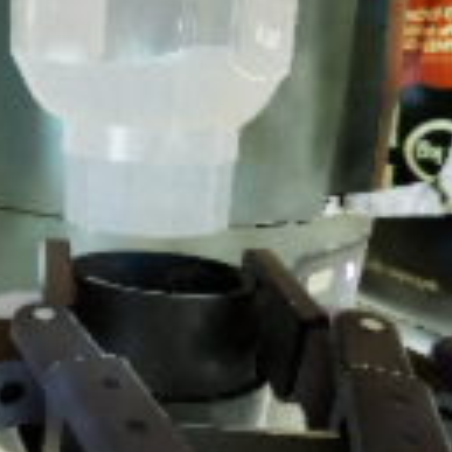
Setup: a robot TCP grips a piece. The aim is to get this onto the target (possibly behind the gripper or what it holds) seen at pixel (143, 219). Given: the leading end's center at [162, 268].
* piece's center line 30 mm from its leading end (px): [154, 385]
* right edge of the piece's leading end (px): [262, 276]
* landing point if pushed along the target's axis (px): [165, 228]

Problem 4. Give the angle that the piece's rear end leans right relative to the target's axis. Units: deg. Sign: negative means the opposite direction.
0

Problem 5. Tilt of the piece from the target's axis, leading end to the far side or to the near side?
far side

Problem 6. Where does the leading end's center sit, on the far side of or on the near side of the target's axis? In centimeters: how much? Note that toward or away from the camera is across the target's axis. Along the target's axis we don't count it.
Unclear from this view: somewhere between 1.2 cm to the near side and 0.8 cm to the far side. A closer look or another angle would help.
